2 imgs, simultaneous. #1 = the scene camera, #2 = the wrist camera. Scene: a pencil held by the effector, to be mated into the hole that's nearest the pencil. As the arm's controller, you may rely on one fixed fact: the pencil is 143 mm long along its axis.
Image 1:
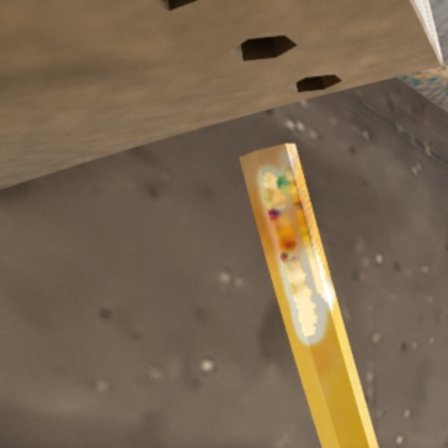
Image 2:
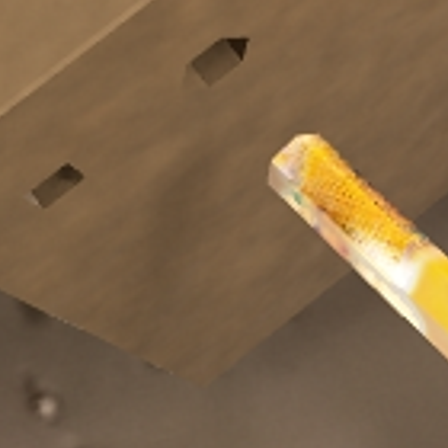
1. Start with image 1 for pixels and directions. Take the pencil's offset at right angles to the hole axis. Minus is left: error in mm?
-2 mm
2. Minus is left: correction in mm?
2 mm
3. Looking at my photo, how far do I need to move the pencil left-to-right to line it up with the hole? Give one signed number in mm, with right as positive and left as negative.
+2 mm
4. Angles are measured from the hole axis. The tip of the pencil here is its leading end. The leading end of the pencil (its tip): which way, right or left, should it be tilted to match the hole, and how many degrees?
Right, 5.3°
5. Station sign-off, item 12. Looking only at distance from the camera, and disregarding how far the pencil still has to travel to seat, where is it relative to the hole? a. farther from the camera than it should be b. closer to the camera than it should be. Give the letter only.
a
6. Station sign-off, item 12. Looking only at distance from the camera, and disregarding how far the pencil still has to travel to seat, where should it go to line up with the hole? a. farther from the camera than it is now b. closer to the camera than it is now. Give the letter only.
b
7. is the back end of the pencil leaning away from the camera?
yes
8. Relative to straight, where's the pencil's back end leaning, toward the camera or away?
It's leaning away from the camera.
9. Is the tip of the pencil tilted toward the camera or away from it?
toward
